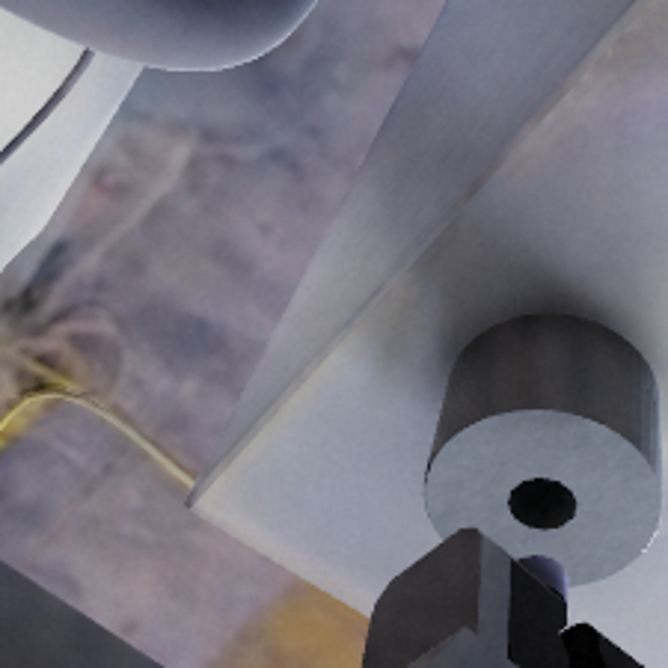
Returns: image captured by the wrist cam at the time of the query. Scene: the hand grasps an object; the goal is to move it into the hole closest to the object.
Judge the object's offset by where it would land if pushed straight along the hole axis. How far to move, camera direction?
1.7 mm away from the camera.
